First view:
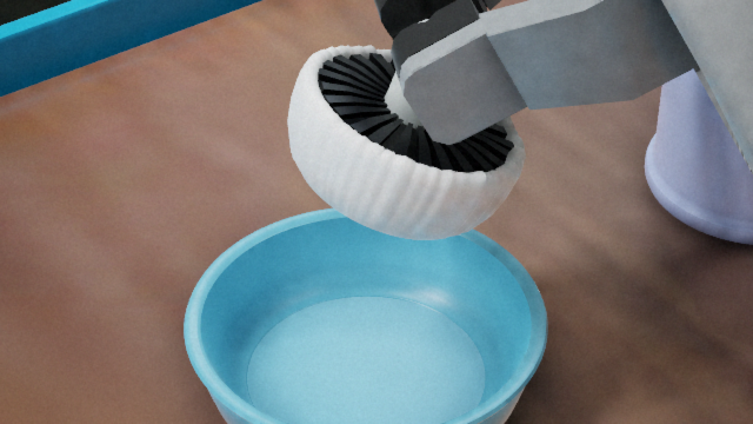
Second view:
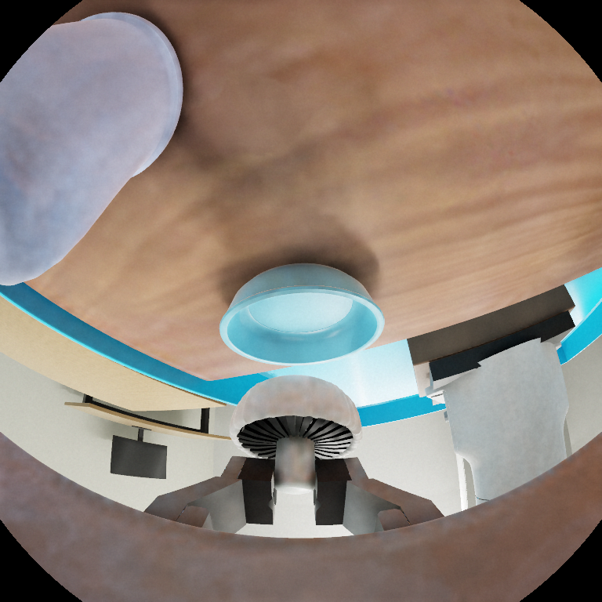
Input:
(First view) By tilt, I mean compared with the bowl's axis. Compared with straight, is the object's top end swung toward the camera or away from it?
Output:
The top end is swung away from the camera.
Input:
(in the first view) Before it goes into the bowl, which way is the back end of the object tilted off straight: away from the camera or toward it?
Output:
The back end is tilted 7° away from the camera.
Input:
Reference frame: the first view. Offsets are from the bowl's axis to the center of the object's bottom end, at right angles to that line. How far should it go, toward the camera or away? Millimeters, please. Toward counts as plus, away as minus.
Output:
+4.3 mm
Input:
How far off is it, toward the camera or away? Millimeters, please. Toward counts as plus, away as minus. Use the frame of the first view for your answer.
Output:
-4.3 mm
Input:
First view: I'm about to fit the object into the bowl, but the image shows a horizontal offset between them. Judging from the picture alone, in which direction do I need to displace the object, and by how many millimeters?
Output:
Left, 3.0 mm.
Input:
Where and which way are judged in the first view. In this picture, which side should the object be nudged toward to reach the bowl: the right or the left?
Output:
It should be nudged toward the left.
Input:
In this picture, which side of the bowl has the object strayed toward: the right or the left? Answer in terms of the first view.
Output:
It has strayed toward the right.
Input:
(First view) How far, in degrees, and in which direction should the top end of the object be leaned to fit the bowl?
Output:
21° to the left
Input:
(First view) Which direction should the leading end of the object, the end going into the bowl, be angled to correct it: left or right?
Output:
right
